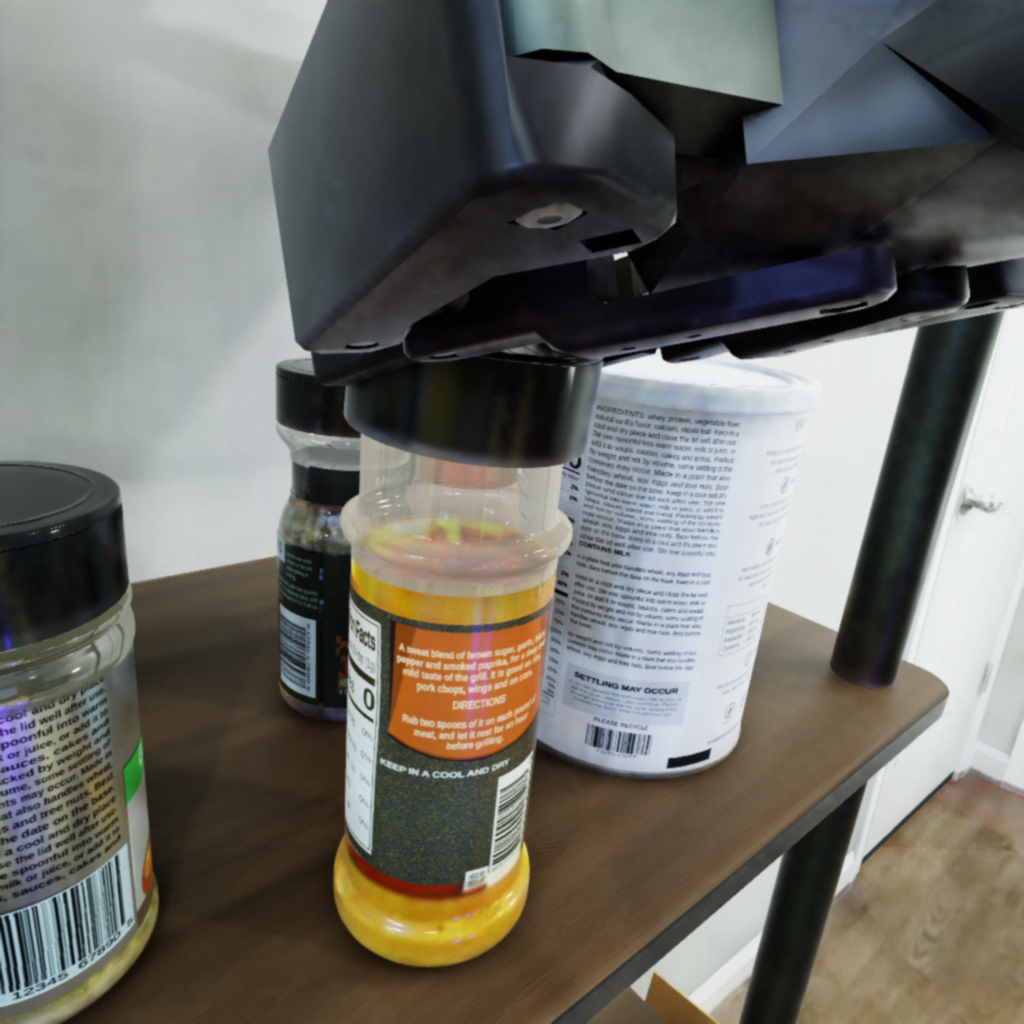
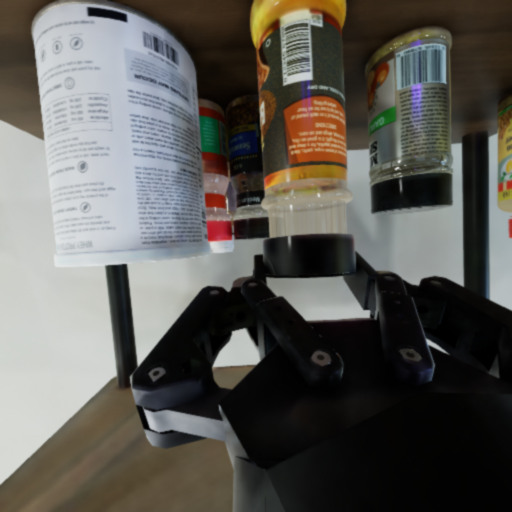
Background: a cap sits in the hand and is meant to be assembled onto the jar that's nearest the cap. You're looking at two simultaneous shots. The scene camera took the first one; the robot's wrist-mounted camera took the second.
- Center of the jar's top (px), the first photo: (458, 507)
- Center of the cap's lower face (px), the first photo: (466, 427)
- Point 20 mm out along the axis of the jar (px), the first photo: (464, 424)
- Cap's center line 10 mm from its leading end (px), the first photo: (473, 384)
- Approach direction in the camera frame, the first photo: [-0.09, 0.94, 0.32]
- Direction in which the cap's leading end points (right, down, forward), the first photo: [-0.16, 0.92, 0.36]
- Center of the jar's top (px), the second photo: (305, 207)
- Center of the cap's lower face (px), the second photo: (306, 238)
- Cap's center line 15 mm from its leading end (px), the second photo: (307, 263)
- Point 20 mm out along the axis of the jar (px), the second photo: (307, 239)
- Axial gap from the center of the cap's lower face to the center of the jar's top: 19.4 mm
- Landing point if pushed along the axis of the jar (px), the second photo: (305, 207)
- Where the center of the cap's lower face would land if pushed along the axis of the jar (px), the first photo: (460, 507)
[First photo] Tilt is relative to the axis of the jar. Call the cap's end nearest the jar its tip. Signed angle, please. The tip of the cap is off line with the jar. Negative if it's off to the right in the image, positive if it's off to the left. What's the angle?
4°
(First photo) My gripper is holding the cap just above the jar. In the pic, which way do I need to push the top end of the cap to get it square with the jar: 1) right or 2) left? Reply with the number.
2
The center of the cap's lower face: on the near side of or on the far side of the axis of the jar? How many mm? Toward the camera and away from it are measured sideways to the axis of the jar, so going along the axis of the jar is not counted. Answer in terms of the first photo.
0.0 mm
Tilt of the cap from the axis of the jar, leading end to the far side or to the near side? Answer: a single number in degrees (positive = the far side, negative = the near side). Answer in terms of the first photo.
+3
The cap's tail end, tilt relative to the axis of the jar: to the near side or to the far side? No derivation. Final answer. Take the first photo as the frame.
Near side
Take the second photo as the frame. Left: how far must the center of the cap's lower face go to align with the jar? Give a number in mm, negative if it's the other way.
-0.3
